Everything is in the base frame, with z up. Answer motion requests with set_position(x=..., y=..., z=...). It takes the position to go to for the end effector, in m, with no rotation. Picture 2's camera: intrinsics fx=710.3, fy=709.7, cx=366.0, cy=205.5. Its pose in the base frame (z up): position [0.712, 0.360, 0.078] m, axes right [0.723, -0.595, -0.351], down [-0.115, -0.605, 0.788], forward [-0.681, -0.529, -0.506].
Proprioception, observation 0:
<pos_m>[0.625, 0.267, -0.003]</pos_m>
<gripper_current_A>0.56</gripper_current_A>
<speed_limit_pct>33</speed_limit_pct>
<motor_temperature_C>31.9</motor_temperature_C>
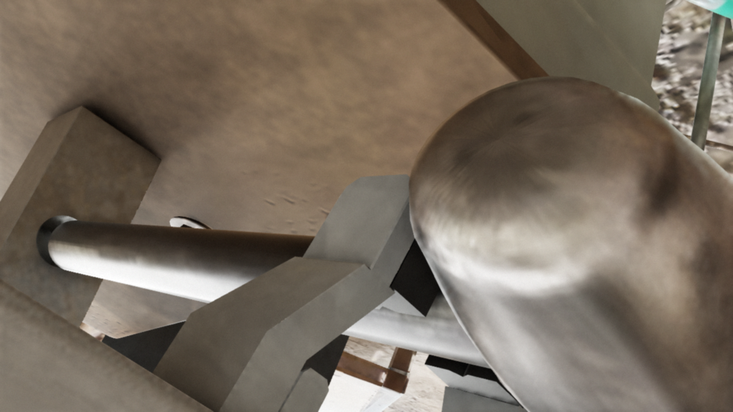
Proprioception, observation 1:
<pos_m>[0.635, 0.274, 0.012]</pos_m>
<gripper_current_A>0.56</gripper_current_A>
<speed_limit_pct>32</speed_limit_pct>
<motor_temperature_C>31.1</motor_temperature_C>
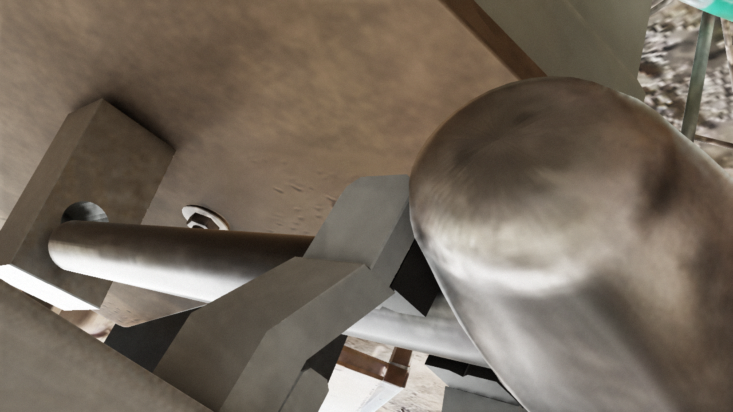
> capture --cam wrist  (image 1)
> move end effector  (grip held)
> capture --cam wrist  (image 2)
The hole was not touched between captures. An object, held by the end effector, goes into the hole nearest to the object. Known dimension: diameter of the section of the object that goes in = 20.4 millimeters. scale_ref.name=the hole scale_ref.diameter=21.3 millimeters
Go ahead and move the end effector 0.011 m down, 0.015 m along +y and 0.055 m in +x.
set_position(x=0.690, y=0.289, z=0.001)

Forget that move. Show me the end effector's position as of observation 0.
[0.625, 0.267, -0.003]

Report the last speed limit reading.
32%

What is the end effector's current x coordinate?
0.635 m
